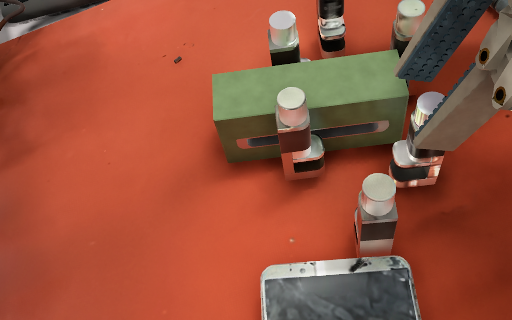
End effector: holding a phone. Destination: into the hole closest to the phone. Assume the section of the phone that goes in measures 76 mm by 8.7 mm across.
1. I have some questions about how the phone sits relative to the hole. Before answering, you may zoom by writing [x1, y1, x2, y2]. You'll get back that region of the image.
[220, 30, 510, 320]
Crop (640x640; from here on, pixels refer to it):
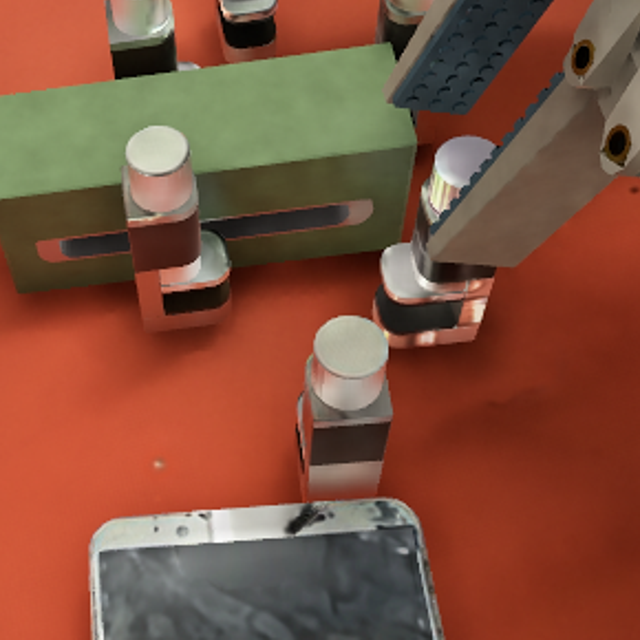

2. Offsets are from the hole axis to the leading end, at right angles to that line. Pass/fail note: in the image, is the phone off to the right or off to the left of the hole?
Off to the right

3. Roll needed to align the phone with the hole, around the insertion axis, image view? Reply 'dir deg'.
ccw 2

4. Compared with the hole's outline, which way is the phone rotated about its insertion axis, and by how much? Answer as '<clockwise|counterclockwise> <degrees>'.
clockwise 2

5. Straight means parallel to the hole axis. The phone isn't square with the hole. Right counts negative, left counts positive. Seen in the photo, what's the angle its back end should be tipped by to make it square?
-2°

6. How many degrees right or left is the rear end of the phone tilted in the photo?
2° left.

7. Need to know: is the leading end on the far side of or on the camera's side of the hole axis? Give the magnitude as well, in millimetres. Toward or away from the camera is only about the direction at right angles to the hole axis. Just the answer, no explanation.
2.7 mm to the far side

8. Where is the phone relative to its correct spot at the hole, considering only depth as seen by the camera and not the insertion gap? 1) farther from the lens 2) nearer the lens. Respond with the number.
1

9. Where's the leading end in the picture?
(250, 511)

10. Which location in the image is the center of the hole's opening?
(203, 231)

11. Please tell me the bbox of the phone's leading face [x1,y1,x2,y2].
[104, 495, 397, 526]

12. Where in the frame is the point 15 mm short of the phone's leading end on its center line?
(257, 574)

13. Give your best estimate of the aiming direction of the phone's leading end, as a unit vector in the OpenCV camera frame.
[-0.04, -0.85, 0.53]

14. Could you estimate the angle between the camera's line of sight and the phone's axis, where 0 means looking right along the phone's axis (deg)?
69

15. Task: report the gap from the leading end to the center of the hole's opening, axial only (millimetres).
77.9

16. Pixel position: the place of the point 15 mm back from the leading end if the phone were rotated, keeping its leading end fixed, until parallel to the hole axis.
(259, 574)

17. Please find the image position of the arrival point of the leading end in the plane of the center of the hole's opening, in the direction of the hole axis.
(210, 236)
